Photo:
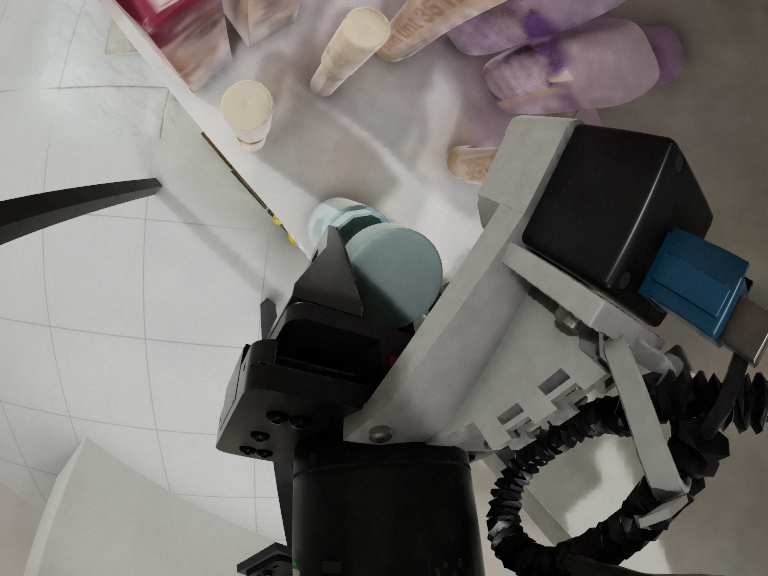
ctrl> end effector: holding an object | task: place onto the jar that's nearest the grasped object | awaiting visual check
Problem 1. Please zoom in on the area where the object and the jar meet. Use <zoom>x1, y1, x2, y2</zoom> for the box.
<zoom>290, 200, 440, 350</zoom>
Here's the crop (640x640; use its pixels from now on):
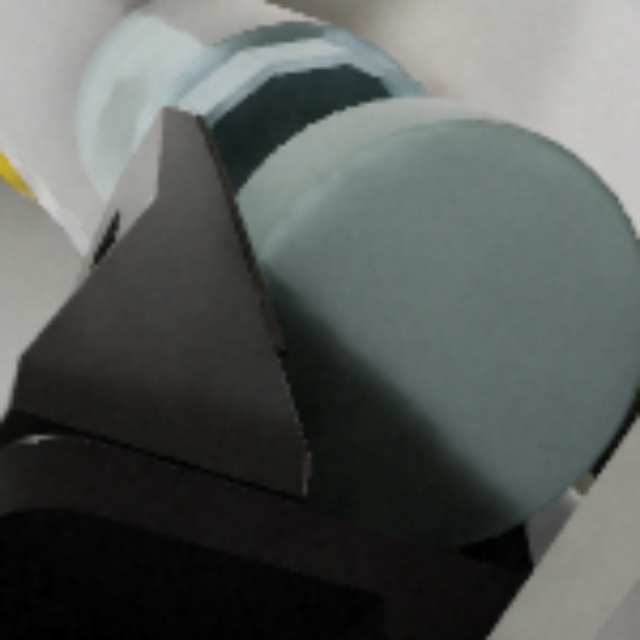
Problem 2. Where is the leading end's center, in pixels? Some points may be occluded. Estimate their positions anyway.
(399, 300)
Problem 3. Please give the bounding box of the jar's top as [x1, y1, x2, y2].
[174, 55, 468, 356]
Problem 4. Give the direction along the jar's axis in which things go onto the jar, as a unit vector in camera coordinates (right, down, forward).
[-0.34, -0.32, 0.89]
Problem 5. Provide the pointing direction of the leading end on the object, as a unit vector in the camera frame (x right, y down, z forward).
[-0.33, -0.32, 0.89]
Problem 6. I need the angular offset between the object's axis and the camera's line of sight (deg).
26 degrees
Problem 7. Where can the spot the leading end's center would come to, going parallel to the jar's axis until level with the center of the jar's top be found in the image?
(331, 245)
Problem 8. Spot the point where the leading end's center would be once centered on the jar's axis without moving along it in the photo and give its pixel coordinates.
(392, 257)
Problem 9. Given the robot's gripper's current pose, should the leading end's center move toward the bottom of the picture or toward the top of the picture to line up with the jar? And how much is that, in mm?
Up, 4 mm
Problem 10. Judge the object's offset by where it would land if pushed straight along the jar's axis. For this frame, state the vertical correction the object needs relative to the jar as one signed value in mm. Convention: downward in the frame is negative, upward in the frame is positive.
+4 mm
